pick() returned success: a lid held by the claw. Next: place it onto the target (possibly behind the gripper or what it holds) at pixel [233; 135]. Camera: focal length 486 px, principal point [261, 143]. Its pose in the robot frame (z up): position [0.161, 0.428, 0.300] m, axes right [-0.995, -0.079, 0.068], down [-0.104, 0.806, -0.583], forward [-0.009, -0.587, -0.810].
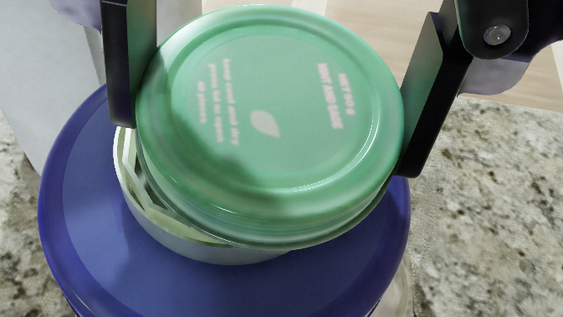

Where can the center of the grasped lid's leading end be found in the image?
[267, 127]
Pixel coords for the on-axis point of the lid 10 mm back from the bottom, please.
[271, 106]
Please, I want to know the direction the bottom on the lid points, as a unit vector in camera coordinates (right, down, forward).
[-0.08, 0.53, 0.85]
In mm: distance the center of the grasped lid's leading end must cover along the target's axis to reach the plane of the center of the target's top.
5 mm
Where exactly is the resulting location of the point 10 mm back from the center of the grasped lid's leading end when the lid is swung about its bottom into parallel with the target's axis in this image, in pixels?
[270, 104]
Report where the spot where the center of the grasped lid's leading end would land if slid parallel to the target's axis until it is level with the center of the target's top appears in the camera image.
[266, 137]
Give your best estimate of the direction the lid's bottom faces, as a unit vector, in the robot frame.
[0.02, -0.07, -1.00]
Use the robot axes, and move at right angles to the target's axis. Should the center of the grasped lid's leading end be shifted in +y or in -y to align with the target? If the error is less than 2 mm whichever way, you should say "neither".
neither
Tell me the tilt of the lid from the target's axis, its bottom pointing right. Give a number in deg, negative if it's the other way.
-1
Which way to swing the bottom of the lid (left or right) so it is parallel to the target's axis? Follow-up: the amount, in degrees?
Right, 1 degree
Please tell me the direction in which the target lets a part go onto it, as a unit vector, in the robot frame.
[0.00, 0.00, -1.00]
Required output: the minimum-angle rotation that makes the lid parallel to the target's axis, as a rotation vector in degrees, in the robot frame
[4, 1, 0]
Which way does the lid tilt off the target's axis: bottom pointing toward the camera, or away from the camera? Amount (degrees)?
Away, 4 degrees
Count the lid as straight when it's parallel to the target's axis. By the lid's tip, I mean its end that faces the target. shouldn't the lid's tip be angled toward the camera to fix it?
yes
